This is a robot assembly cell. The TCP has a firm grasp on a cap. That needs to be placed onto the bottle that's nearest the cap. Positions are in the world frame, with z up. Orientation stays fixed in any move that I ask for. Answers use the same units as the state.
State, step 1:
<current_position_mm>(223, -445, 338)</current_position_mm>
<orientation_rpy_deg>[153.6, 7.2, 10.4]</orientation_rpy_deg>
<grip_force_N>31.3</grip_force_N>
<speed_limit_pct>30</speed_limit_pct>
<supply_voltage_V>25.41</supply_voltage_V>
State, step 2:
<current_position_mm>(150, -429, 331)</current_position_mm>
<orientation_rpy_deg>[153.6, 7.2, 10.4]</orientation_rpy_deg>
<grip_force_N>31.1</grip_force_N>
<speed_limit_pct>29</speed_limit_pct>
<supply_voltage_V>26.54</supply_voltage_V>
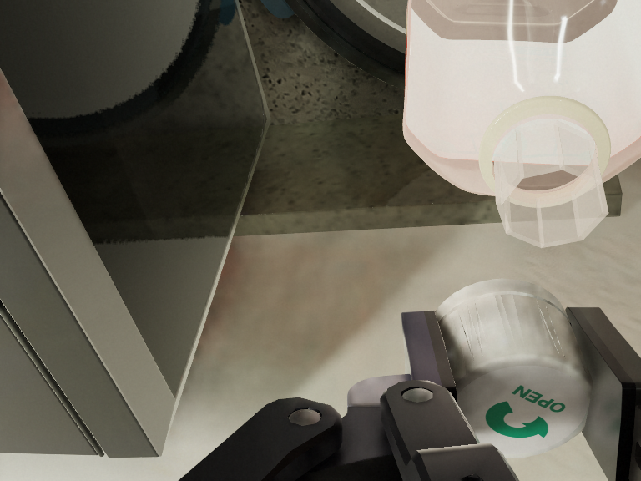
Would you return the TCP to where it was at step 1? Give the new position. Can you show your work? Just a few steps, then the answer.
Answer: Now at (150, -429, 331)
Move by (73, -16, 7)
x: 150 + 73 = 223
y: -429 - 16 = -445
z: 331 + 7 = 338
=> (223, -445, 338)

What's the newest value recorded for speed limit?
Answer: 29%
